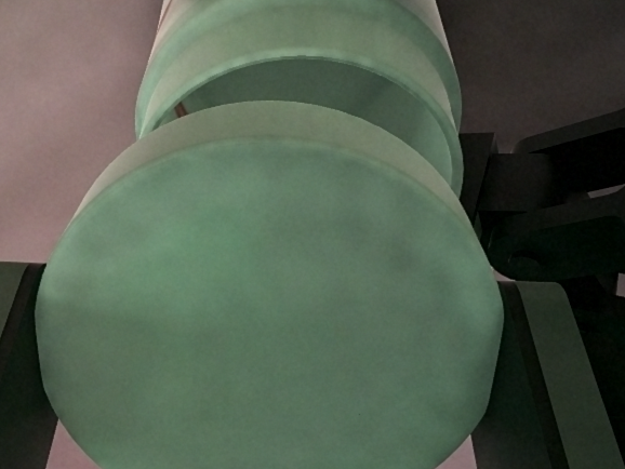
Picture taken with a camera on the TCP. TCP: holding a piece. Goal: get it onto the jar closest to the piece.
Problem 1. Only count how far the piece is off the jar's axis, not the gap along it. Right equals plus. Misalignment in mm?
-3.5 mm
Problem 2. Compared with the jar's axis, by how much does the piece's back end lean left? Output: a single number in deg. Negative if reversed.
-1
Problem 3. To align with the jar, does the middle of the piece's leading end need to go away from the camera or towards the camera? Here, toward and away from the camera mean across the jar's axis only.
Towards
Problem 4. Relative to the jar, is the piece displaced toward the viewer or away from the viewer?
Away from the viewer
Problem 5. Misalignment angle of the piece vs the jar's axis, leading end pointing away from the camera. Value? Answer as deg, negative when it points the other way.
17
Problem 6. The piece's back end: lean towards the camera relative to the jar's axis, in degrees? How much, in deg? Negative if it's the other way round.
17
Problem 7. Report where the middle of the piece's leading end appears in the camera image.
(268, 299)
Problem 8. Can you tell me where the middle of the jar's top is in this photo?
(295, 195)
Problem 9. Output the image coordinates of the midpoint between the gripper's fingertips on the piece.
(264, 337)
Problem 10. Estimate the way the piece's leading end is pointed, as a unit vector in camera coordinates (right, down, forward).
[0.06, -0.45, 0.89]
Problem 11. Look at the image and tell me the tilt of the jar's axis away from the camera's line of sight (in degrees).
41 degrees
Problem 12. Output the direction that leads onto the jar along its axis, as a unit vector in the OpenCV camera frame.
[0.07, -0.69, 0.72]
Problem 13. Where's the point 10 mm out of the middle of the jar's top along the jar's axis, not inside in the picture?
(295, 246)
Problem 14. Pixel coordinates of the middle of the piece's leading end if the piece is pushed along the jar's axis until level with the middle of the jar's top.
(270, 223)
